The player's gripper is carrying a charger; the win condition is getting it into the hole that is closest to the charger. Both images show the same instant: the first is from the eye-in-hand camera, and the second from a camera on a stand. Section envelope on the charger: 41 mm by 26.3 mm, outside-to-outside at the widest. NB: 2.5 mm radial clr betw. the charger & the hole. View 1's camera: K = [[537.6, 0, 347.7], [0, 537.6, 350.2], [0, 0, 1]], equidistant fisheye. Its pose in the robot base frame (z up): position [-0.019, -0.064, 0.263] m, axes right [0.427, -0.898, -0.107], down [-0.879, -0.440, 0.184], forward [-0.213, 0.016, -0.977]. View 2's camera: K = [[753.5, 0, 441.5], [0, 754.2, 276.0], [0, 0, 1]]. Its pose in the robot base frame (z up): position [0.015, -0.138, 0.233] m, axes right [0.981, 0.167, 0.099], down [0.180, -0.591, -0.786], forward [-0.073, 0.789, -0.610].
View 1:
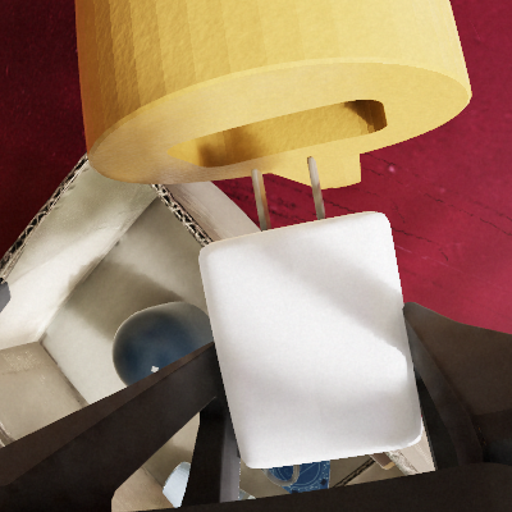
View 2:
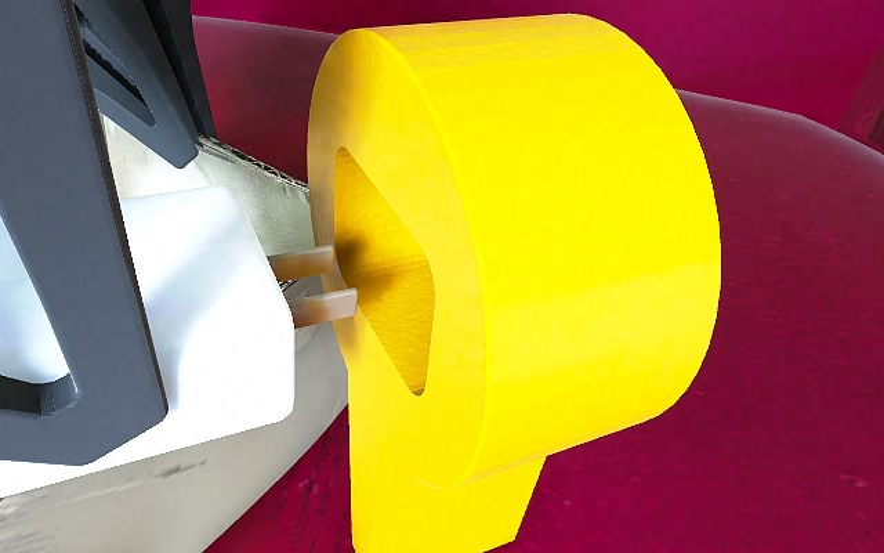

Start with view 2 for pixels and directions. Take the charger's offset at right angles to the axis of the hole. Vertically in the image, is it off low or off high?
Low
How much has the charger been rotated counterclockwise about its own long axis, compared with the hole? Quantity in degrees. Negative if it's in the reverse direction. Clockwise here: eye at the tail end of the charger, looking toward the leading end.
-4
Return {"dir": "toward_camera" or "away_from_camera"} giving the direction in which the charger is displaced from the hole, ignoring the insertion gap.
{"dir": "away_from_camera"}
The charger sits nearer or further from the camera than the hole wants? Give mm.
Further, 2.3 mm.
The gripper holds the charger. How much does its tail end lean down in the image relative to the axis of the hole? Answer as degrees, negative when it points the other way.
0
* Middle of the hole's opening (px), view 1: (281,136)
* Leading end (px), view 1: (283,164)
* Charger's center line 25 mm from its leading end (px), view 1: (302,273)
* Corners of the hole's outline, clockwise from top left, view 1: (155,150), (381,94), (388,130), (210,170)
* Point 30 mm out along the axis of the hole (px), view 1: (305,269)
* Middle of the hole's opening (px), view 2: (376,266)
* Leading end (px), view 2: (344,278)
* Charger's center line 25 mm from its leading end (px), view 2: (206,307)
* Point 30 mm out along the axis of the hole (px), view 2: (211,301)
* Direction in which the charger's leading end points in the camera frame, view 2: [0.89, -0.19, 0.40]
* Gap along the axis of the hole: 0.0058 m
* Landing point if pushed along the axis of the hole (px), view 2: (374,272)
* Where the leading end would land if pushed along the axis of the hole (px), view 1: (279,139)
